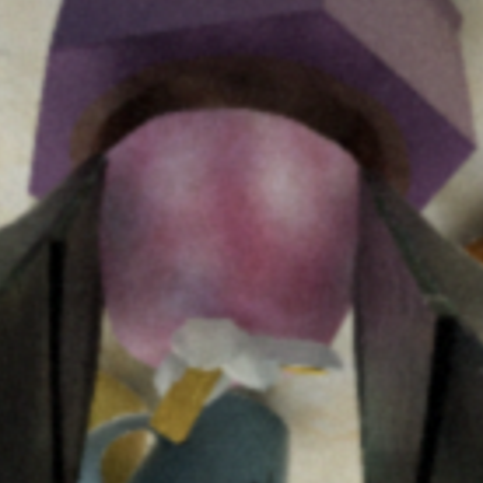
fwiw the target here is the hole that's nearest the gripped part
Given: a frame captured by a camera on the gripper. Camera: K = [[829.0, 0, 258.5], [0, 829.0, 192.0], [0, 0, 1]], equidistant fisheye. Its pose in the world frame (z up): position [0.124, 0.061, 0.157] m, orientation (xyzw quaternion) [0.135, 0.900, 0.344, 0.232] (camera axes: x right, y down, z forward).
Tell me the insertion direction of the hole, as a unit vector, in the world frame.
[0.18, -0.28, -0.94]
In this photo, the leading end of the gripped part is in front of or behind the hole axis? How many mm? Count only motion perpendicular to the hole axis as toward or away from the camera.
0 mm
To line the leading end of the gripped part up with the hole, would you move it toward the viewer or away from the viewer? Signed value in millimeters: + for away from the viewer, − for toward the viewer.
0
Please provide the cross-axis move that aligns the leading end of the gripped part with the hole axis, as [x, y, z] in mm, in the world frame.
[-0.7, 0.8, -0.4]
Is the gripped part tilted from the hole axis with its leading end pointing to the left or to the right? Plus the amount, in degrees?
0°
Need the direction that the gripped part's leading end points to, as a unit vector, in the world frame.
[0.20, -0.24, -0.95]
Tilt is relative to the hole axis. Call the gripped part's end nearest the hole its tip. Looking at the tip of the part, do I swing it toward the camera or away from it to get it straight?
Toward
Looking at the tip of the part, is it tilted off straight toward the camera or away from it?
Away
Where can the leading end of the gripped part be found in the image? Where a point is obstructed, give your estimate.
(232, 197)
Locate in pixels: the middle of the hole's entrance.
(238, 173)
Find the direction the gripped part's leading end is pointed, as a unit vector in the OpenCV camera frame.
[0.04, -0.80, 0.60]
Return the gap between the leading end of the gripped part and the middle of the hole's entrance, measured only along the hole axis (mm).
6
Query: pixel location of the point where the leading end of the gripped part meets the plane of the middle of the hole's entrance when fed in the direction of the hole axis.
(233, 172)
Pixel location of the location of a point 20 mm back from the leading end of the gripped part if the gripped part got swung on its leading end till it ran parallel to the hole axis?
(226, 288)
